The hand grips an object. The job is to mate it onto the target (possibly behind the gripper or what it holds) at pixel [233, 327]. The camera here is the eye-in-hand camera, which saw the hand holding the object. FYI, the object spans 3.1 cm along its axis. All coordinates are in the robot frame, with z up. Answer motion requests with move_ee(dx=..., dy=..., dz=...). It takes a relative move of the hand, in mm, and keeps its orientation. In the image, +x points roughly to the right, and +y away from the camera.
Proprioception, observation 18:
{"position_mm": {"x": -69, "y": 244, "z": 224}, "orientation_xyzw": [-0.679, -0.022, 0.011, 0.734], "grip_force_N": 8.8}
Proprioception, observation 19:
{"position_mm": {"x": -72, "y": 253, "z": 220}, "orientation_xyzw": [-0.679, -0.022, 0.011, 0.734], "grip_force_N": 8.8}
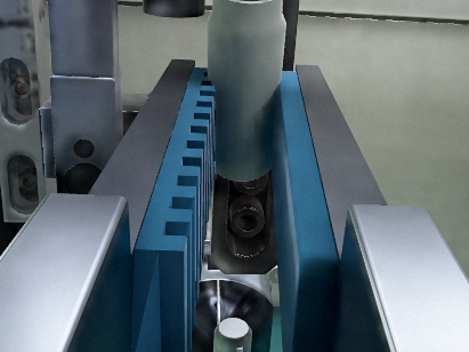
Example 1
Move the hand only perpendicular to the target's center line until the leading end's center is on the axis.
move_ee(dx=0, dy=3, dz=0)

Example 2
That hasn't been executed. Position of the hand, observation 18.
{"x": -69, "y": 244, "z": 224}
